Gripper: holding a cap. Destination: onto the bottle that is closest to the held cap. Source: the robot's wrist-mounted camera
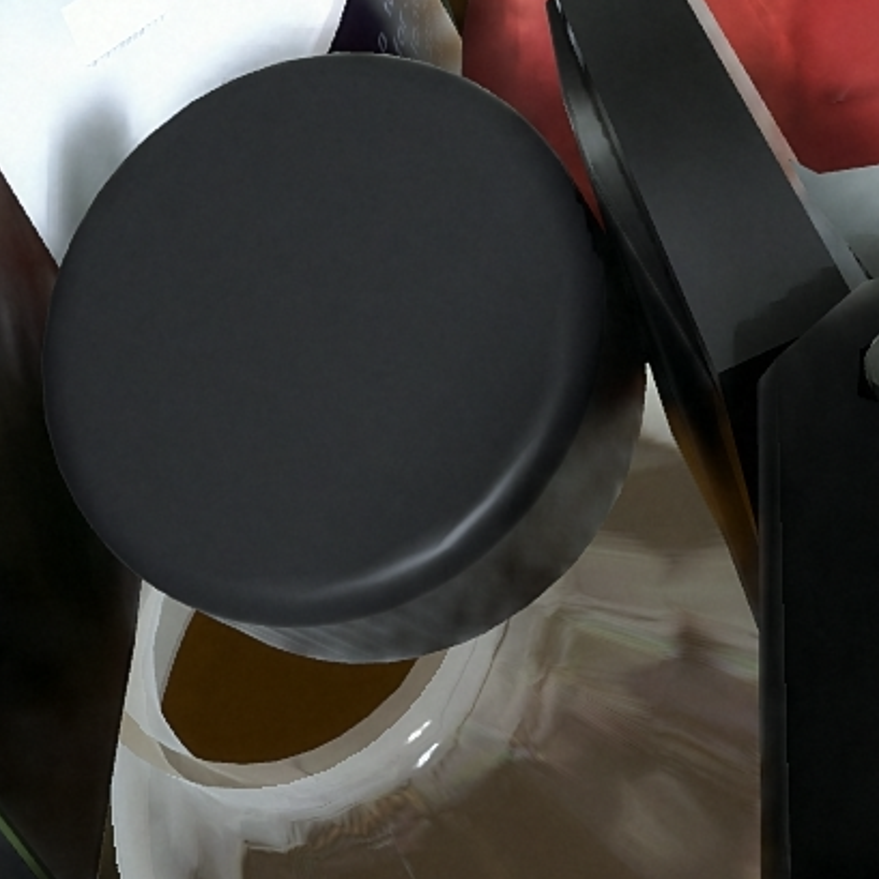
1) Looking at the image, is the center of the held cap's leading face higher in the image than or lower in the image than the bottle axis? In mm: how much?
6.4 mm higher

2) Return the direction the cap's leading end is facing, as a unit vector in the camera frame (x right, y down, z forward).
[0.30, 0.27, 0.92]

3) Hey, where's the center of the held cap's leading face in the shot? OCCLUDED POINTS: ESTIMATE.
[379, 392]

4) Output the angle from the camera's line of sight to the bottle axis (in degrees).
28

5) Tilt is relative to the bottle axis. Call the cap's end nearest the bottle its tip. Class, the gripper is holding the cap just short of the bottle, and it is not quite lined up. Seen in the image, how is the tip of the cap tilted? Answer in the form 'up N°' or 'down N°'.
up 7°

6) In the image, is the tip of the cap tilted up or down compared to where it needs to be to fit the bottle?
up

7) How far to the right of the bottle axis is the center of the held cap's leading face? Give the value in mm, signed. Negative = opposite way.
10.0

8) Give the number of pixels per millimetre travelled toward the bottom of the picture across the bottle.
16.1

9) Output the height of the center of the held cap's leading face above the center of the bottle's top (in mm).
7.7

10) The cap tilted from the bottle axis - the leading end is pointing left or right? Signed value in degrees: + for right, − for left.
-2

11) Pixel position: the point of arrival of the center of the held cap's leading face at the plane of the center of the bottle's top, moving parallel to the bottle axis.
[420, 443]

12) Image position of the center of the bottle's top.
[260, 564]

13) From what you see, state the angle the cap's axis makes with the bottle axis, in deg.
8
